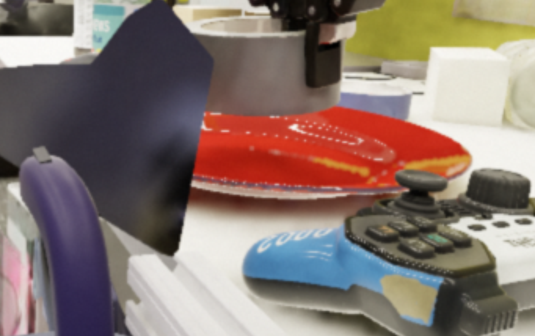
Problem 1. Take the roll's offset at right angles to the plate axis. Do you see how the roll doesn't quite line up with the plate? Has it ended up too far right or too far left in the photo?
It's ended up too far left.

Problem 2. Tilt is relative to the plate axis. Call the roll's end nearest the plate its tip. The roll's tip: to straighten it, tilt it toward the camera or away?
Toward, by 4°.

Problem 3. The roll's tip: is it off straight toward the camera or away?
Away, by 4°.

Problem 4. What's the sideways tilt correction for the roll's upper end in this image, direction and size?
Right, 4°

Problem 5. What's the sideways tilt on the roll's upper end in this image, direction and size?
Left, 4°
